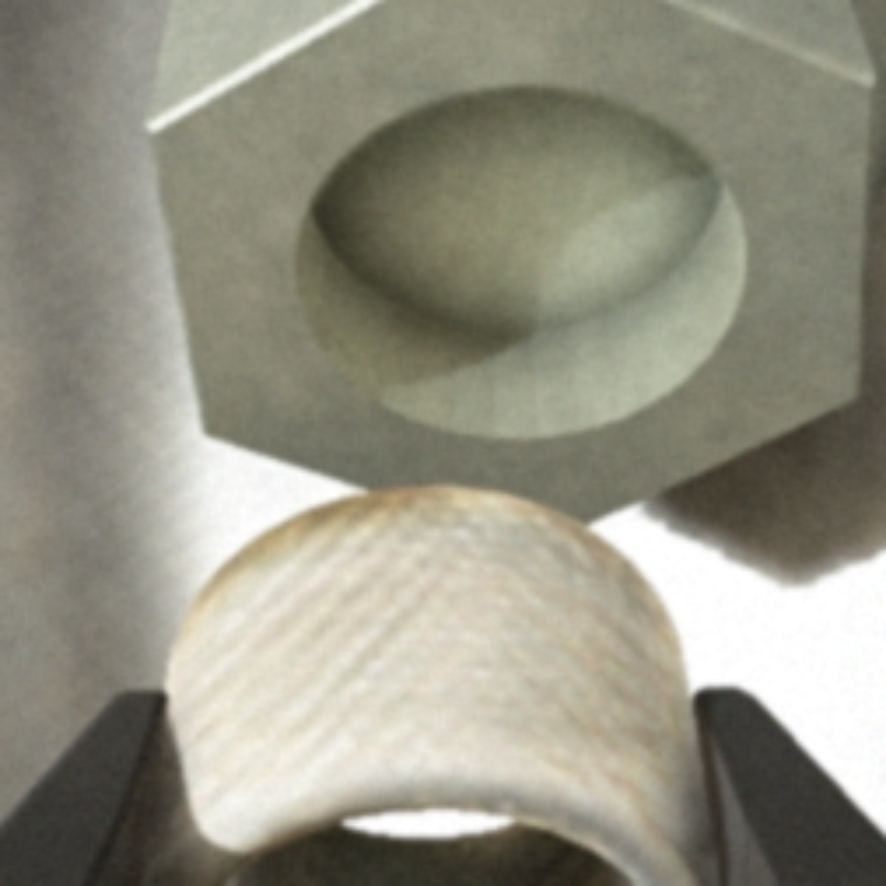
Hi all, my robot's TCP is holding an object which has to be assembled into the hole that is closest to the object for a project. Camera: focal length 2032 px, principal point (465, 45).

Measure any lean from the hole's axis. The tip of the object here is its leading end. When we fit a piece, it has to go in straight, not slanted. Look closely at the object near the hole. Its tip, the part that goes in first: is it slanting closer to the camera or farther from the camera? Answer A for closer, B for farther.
B

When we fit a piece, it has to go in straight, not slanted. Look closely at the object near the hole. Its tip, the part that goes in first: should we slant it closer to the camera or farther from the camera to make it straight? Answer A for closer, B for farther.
A

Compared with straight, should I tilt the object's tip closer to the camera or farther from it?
Closer to the camera.

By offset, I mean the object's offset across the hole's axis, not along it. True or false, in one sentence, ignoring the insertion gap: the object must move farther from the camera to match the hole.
False, it must not move farther from the camera.

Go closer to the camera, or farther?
Closer.

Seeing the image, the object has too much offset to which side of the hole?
The left

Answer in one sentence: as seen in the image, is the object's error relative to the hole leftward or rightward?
Its error is leftward.
